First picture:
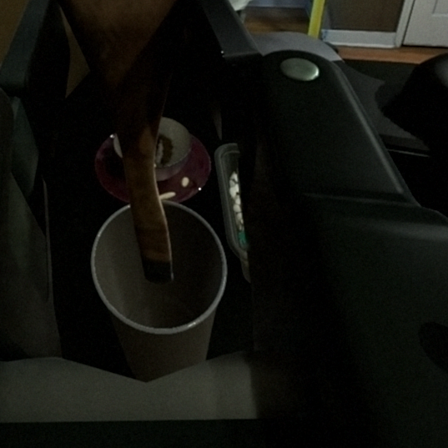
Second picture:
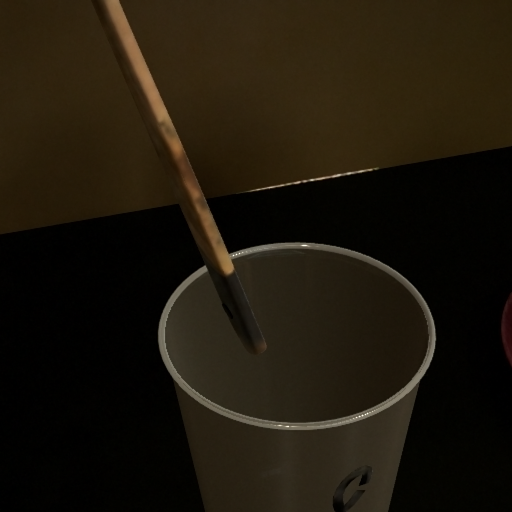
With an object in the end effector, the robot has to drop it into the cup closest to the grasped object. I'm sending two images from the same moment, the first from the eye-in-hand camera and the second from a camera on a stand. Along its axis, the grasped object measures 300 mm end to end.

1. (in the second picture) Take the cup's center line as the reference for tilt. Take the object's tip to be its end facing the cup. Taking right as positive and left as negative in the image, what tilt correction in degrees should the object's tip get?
-13°
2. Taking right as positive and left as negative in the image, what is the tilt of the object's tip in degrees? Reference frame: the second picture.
13°
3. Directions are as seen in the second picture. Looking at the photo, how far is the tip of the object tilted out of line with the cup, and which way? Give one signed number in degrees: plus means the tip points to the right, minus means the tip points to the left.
13°
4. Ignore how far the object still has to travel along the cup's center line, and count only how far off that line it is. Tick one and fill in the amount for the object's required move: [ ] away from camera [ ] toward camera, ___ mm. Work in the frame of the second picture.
Away from camera, 12.3 mm
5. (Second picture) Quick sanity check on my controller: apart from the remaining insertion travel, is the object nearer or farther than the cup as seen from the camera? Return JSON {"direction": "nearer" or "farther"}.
{"direction": "nearer"}
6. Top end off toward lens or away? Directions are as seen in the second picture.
toward
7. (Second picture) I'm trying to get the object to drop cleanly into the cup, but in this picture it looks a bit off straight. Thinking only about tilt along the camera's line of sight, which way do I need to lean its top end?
Away from the camera
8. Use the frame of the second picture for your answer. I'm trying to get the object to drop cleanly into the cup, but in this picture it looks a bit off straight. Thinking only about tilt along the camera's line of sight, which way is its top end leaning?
Toward the camera
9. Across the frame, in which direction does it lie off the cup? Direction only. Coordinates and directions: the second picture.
left
